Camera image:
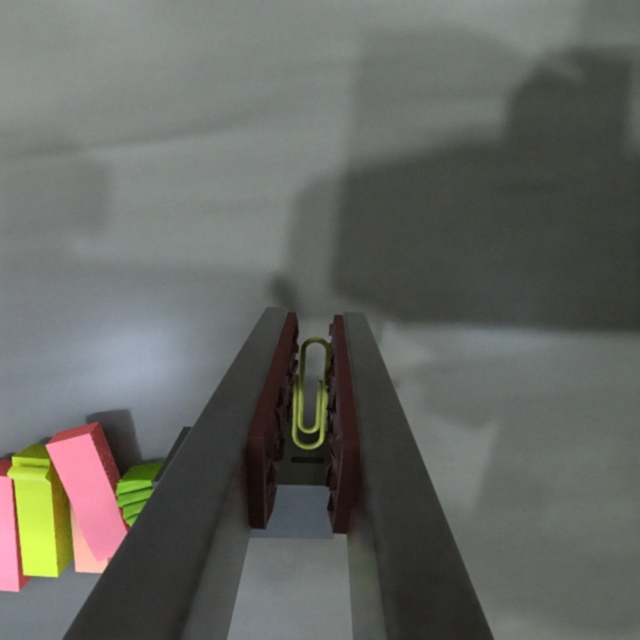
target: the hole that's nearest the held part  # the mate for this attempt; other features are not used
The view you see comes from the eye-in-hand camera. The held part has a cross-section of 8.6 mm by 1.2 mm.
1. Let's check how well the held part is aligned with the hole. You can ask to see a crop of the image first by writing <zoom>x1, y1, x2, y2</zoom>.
<zoom>230, 350, 370, 490</zoom>
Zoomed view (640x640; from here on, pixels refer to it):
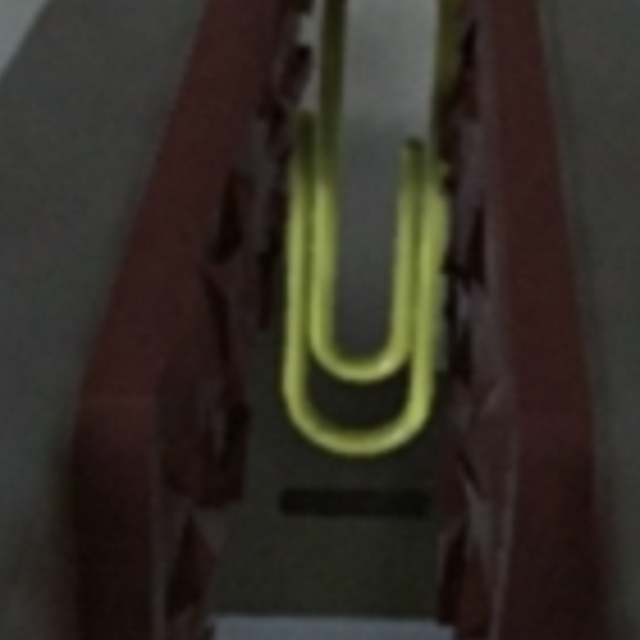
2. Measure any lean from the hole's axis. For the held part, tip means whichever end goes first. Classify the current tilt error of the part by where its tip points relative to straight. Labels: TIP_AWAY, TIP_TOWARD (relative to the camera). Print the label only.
TIP_TOWARD
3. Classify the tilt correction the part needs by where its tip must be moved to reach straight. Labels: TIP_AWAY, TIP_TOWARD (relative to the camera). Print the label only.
TIP_AWAY
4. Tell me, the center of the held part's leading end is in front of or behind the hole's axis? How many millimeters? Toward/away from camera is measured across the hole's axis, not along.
2 mm behind
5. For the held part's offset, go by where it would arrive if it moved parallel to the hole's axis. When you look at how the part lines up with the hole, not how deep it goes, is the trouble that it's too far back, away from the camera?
Yes
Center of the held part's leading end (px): (354, 450)
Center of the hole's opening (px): (356, 502)
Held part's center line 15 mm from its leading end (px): (367, 238)
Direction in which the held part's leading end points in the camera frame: [-0.06, 0.94, 0.34]
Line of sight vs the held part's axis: 46.2 degrees
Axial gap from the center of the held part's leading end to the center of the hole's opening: 2 mm
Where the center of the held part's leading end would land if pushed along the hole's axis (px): (353, 477)
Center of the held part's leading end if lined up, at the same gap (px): (358, 476)
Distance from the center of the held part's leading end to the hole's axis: 2 mm
